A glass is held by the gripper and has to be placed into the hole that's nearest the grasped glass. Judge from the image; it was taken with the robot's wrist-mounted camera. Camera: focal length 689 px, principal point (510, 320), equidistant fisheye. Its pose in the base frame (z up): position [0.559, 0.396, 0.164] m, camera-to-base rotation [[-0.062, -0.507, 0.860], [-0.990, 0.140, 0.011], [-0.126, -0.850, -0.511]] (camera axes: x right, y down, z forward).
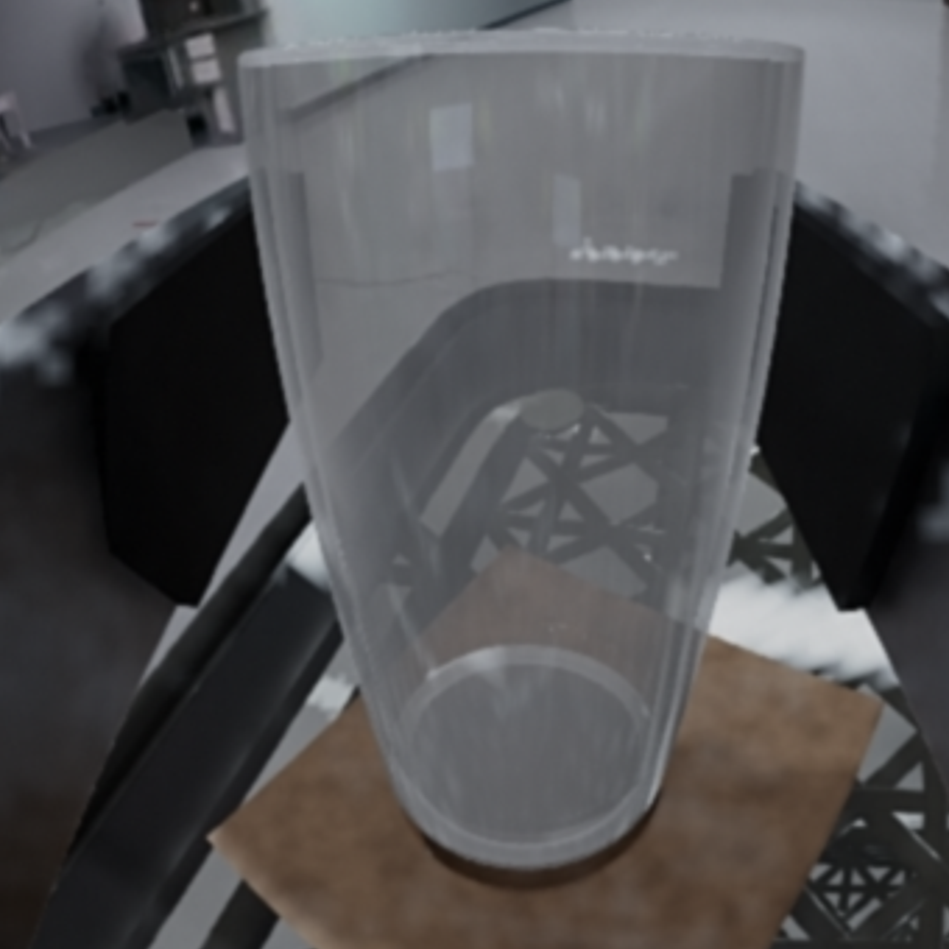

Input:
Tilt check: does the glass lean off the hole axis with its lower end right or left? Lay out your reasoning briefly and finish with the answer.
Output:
Lower end at (525, 753)
50 mm back along its center line: (525, 574)
If it were straight, that would be at (485, 614)
The difference has a component of 50.0 px right
At about 7.09 px/mm, that's 50.0 / 7.09 = 7.1 mm
Its rear end leans asin(7.1 / 50) = 8° that way, so its lower end points left
Answer: Left
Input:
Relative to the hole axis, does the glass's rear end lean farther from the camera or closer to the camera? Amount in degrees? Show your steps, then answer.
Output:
If it were straight, the glass would be seen about 24° from end-on
It's seen about 31° from end-on
Its rear end leans 31 - 24 = 7° farther from the camera, so its lower end points closer to the camera
Answer: 7 degrees farther
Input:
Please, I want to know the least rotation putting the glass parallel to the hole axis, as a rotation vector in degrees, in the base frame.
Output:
[-7, -8, 0]
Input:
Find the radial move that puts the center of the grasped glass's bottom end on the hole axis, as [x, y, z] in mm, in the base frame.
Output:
[0.2, 0.3, 0.0]
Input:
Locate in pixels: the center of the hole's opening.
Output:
(528, 765)
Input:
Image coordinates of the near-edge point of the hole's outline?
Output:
(565, 884)
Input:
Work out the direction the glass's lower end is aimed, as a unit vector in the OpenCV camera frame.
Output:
[0.02, 0.92, 0.38]
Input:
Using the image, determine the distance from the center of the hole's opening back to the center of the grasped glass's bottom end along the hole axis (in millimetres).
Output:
7.0
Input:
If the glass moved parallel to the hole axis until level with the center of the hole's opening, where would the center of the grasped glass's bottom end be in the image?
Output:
(529, 765)
